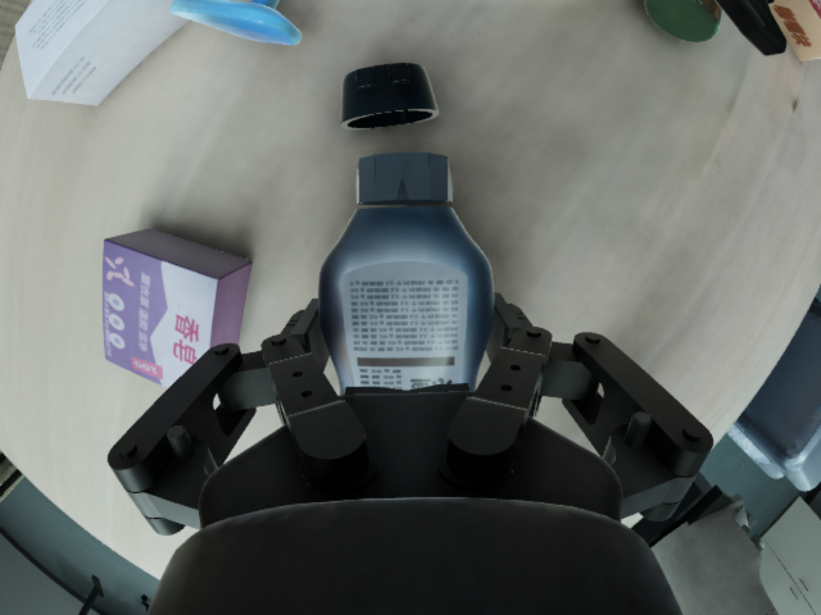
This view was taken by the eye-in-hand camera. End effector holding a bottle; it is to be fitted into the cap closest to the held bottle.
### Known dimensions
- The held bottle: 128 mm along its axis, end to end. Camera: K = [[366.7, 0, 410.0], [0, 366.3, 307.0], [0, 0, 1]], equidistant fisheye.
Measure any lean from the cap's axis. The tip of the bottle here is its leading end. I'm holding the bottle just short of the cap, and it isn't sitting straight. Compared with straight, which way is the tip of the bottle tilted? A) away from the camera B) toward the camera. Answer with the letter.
A
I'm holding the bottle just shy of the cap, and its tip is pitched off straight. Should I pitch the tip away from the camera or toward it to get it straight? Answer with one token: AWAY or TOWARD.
TOWARD
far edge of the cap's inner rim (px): [391, 125]
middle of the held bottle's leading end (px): [403, 160]
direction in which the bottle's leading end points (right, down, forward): [-0.02, -0.97, -0.23]
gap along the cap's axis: 18.3 mm
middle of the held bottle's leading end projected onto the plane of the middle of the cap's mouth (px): [397, 112]
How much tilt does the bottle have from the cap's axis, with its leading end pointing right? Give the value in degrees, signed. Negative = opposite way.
6
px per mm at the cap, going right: 2.5
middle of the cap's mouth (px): [389, 119]
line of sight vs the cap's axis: 80 deg
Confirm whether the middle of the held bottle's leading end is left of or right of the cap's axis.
right
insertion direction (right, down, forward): [-0.12, -0.93, -0.34]
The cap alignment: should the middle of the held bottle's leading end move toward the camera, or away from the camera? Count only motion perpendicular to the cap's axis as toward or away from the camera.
away
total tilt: 9 deg
